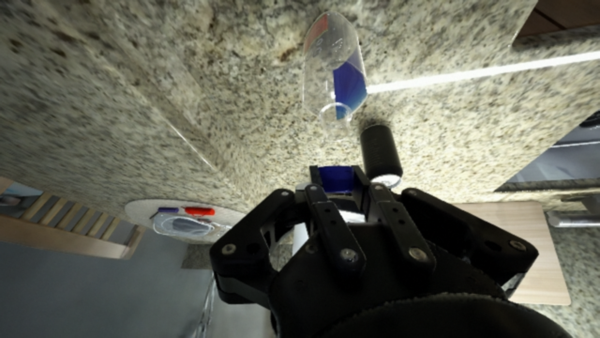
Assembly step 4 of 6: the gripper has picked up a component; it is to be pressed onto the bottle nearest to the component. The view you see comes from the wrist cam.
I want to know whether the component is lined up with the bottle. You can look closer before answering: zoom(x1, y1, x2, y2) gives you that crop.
zoom(280, 100, 380, 200)
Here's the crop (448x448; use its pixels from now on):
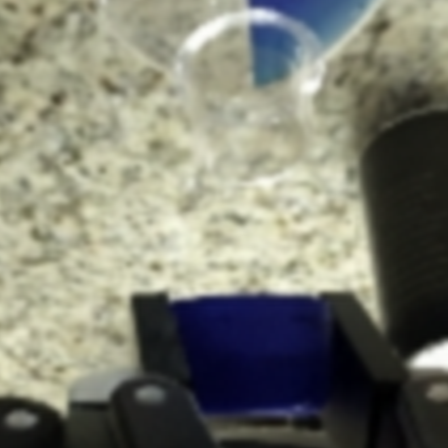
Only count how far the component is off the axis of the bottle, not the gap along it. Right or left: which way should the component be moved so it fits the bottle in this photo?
right
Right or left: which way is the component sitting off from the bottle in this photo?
left
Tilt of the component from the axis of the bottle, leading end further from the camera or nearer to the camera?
nearer
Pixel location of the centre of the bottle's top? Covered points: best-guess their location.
(252, 144)
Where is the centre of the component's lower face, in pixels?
(244, 304)
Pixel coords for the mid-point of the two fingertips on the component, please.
(235, 337)
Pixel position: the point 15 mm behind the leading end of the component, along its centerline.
(246, 387)
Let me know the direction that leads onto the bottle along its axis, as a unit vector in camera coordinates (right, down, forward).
[0.05, -0.84, 0.55]
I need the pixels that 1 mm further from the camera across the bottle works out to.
3.4
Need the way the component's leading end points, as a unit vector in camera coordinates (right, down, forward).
[0.00, -0.99, 0.12]
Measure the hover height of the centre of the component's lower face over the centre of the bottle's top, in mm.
37.6 mm
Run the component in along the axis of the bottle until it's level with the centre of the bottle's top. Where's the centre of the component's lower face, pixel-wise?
(236, 151)
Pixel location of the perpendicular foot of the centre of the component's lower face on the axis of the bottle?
(263, 298)
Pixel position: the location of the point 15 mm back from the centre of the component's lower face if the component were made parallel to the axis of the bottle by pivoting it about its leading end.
(248, 376)
